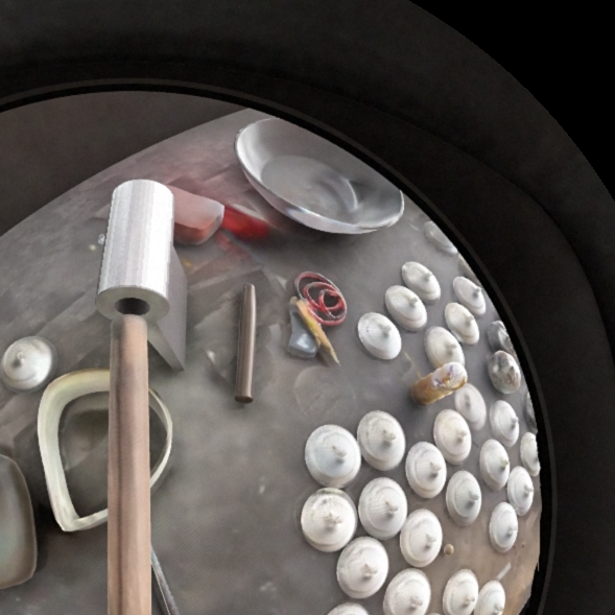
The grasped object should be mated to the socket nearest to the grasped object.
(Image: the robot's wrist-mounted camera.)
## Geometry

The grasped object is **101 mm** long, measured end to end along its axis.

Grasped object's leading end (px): [128, 324]
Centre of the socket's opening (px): [132, 307]
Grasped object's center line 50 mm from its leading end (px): [128, 483]
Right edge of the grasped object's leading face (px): [146, 325]
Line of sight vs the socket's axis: 59°
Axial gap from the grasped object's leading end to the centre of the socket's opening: 10.0 mm
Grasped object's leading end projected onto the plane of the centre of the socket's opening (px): [131, 298]
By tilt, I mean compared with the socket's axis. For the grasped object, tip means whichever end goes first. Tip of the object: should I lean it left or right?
Right.
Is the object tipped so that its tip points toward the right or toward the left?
Its tip points toward the left.
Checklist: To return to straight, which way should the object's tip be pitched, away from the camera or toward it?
The tip should be pitched 8° toward the camera.
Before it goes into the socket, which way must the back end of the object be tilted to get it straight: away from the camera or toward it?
The back end must be tilted 8° away from the camera.
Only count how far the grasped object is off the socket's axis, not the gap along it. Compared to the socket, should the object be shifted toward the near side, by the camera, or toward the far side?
Toward the far side, 5.7 mm.
